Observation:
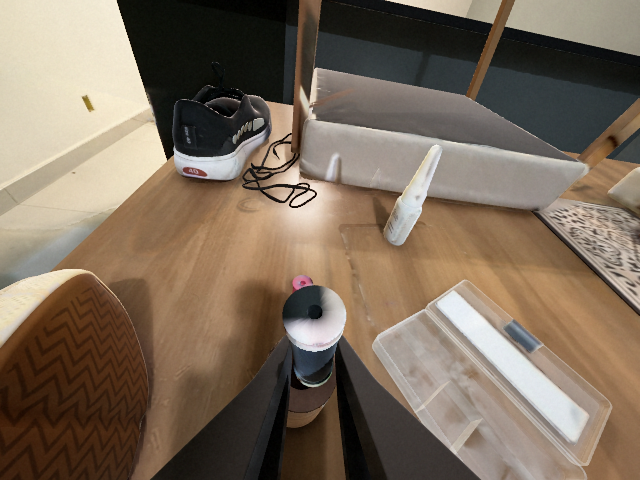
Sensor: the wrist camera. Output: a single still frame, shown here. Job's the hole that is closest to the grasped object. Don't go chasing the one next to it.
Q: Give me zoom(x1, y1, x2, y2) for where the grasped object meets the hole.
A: zoom(240, 270, 400, 430)
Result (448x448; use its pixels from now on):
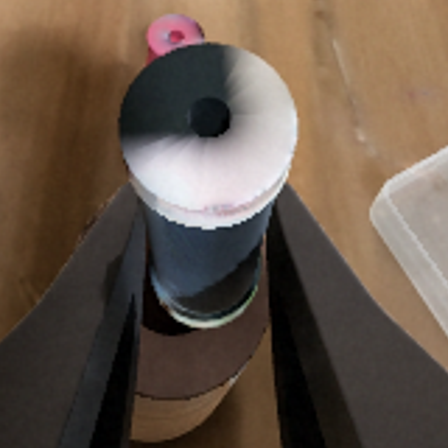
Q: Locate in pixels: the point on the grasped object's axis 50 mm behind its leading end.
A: (207, 158)
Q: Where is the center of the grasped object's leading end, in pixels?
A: (205, 265)
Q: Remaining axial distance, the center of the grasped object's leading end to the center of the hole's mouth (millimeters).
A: 15.7 mm
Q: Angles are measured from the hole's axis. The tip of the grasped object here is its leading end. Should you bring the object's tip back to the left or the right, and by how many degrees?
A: The left, 5.5°
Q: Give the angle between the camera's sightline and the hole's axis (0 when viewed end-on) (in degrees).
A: 17.8°
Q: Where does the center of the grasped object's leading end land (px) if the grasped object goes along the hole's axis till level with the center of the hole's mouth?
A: (195, 292)
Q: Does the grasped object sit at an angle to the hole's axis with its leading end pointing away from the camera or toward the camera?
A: away
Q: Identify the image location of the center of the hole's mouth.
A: (173, 274)
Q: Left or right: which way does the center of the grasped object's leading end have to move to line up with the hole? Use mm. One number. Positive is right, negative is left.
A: -5.3
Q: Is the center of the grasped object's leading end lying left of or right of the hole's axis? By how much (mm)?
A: right, 5.3 mm
